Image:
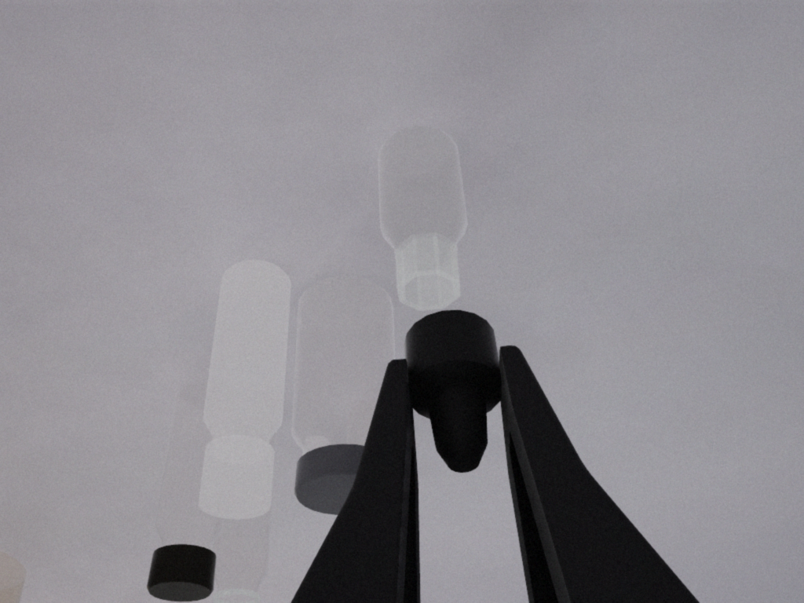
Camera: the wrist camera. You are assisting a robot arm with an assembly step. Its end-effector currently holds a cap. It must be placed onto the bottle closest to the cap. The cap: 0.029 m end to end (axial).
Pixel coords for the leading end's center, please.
[449, 342]
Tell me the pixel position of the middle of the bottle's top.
[428, 291]
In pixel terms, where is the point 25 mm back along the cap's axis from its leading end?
[459, 444]
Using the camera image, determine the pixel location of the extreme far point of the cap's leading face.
[452, 372]
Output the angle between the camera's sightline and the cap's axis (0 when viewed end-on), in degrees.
47°
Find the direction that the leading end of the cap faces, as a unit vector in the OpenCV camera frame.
[-0.02, -0.69, 0.73]
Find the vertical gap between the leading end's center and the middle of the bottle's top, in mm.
13.2 mm
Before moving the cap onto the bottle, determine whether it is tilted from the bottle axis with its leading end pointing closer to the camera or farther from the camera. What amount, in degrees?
Farther, 8°
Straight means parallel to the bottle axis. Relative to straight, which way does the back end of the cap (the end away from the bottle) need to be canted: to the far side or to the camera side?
Far side
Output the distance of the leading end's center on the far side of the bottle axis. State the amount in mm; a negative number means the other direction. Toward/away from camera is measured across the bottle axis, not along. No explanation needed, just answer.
0.4
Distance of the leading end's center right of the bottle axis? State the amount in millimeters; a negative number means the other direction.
3.5
